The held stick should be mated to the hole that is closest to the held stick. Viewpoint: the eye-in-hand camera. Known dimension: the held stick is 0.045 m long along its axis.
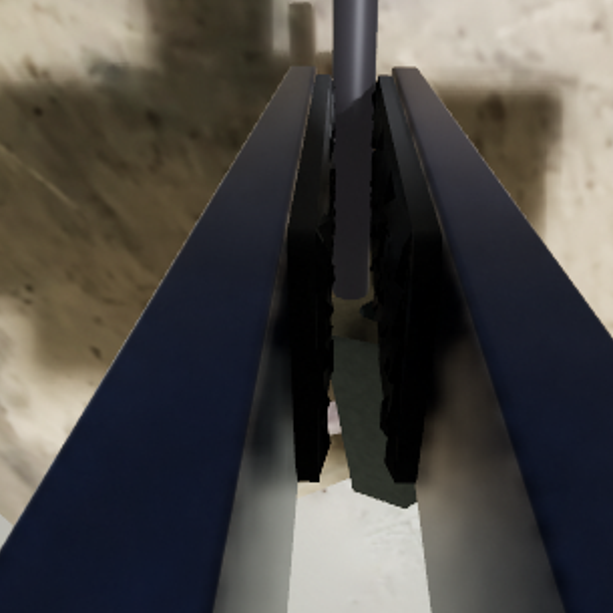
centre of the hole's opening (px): (378, 309)
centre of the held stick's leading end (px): (350, 291)
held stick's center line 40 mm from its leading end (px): (355, 28)
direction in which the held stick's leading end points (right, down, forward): [-0.01, 0.88, 0.47]
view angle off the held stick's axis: 60.6°
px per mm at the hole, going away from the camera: 3.1
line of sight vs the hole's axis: 59.2°
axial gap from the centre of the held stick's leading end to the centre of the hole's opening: 3.1 mm
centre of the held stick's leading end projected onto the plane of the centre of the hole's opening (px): (353, 307)

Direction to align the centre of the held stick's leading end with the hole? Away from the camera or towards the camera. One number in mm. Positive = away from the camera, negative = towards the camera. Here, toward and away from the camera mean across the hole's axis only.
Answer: -1.9

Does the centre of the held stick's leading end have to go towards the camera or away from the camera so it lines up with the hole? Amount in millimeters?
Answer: towards, 1.9 mm

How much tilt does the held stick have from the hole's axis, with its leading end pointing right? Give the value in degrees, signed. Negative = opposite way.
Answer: -8.8

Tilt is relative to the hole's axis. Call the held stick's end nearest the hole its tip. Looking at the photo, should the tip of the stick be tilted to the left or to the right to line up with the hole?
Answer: To the right.
